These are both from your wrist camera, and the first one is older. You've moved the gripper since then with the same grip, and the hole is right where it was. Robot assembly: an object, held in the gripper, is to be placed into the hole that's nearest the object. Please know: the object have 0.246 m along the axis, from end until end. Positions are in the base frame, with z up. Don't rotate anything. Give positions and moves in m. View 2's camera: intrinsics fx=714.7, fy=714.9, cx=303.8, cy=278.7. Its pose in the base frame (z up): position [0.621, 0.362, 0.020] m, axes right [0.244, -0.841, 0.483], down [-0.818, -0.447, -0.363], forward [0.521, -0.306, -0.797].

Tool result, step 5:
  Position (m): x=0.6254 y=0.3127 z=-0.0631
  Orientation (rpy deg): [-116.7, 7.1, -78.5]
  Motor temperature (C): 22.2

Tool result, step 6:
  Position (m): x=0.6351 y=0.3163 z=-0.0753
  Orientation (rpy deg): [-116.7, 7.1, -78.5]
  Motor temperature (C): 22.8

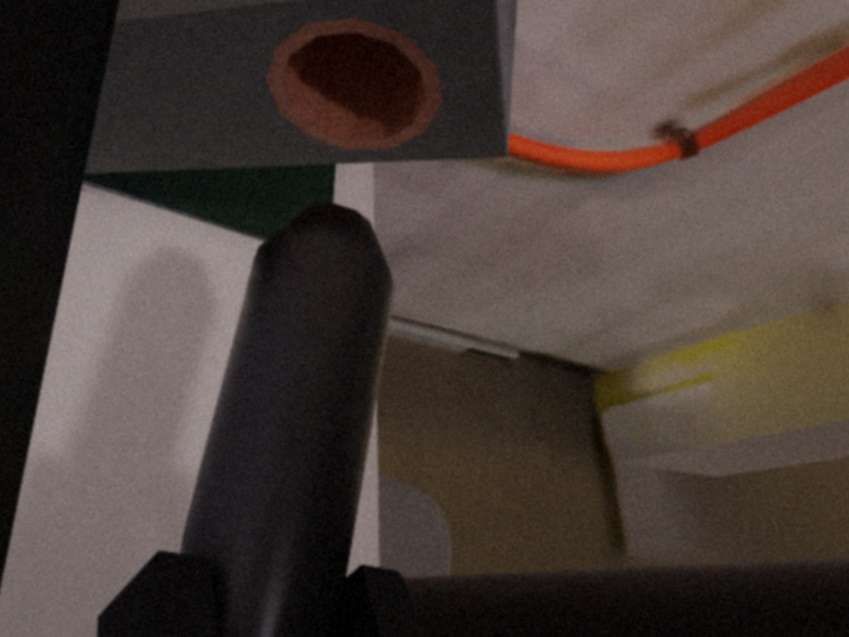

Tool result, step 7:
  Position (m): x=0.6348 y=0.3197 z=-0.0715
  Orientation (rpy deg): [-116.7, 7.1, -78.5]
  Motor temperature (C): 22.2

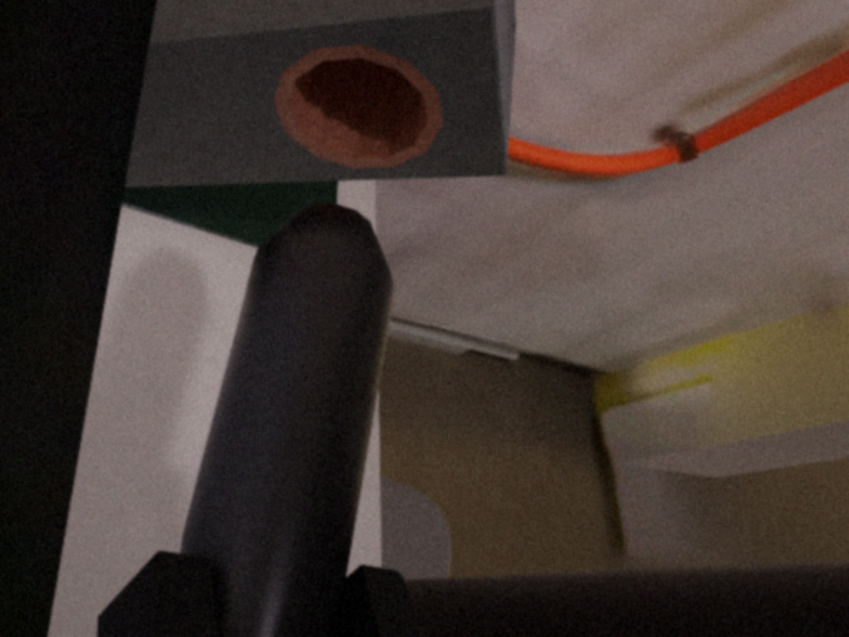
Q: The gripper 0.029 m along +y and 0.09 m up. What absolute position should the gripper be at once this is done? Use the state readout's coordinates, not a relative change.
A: x=0.6348 y=0.3487 z=0.0185
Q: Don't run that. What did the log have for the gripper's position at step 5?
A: x=0.6254 y=0.3127 z=-0.0631
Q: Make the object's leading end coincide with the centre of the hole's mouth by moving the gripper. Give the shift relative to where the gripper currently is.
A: x=0.0197 y=0.0043 z=0.0064
